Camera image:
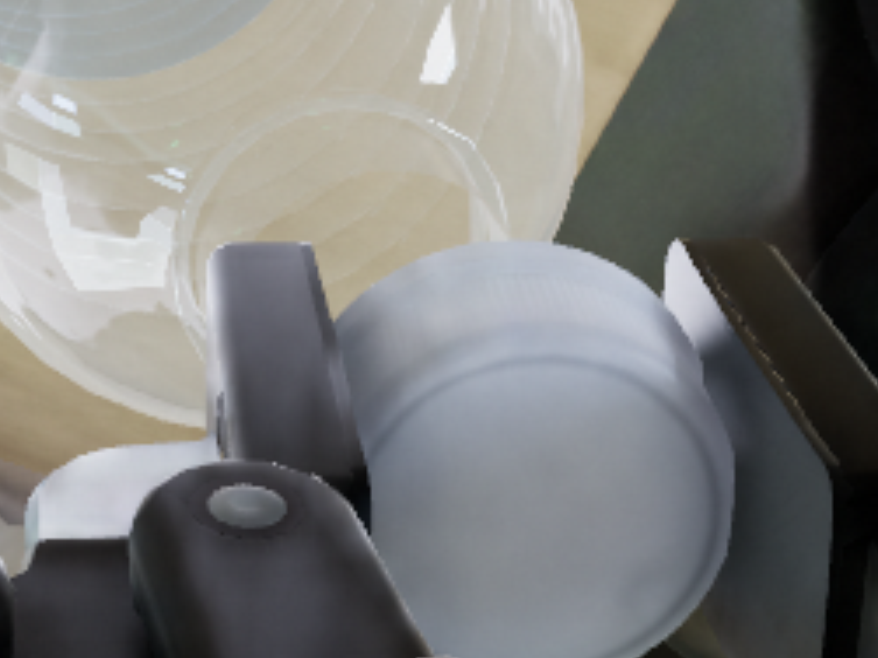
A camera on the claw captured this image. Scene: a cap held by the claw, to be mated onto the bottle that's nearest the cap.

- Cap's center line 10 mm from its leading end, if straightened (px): (544, 500)
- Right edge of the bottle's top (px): (514, 252)
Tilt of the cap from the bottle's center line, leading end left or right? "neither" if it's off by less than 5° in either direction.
Right
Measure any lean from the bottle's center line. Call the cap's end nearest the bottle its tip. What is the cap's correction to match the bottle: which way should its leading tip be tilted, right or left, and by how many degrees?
Left, 8 degrees
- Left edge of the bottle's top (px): (172, 275)
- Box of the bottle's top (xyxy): [175, 100, 511, 420]
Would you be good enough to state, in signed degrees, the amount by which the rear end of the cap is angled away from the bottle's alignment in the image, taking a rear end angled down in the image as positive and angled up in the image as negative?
+2°
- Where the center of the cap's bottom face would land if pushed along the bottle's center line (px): (385, 253)
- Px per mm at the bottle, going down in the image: 11.6
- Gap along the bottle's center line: 29.3 mm
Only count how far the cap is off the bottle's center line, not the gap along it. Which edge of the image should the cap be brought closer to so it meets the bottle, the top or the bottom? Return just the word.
bottom
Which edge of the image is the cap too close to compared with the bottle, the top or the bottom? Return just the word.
top
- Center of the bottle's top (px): (345, 263)
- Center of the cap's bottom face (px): (497, 427)
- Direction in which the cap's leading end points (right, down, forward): [-0.03, -0.36, 0.93]
